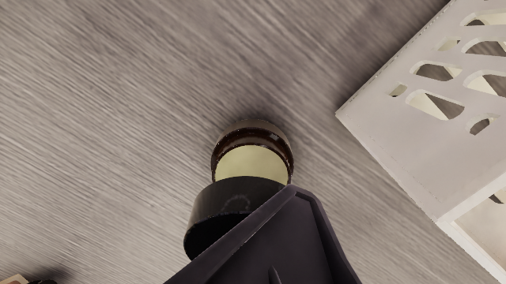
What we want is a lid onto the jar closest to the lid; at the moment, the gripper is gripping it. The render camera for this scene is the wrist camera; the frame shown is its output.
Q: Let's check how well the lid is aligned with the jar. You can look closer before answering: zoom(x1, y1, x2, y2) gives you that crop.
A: zoom(140, 54, 370, 284)
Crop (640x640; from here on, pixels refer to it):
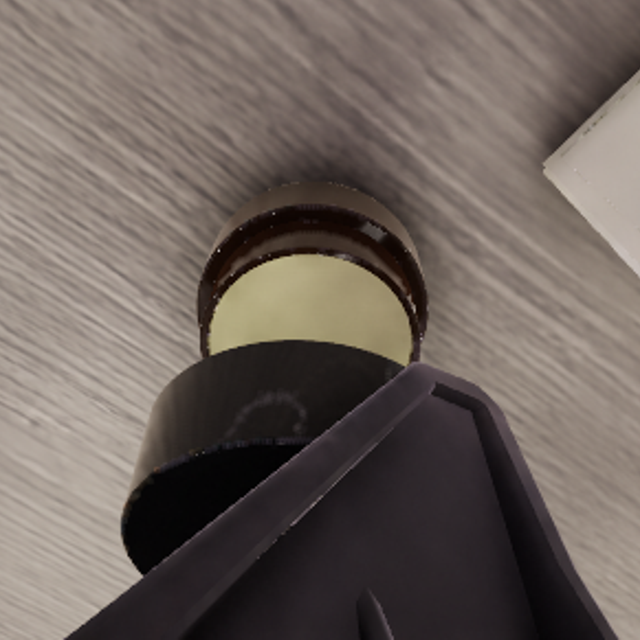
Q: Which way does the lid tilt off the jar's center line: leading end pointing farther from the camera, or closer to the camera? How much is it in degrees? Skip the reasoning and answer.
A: closer, 15 deg
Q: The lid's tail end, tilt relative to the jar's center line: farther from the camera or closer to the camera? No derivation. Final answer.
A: farther
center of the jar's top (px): (310, 348)
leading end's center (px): (303, 449)
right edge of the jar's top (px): (421, 355)
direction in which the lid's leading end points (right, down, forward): [0.04, -0.61, 0.79]
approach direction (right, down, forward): [0.03, -0.38, 0.92]
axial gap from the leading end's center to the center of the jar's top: 28 mm
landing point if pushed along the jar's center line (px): (310, 349)
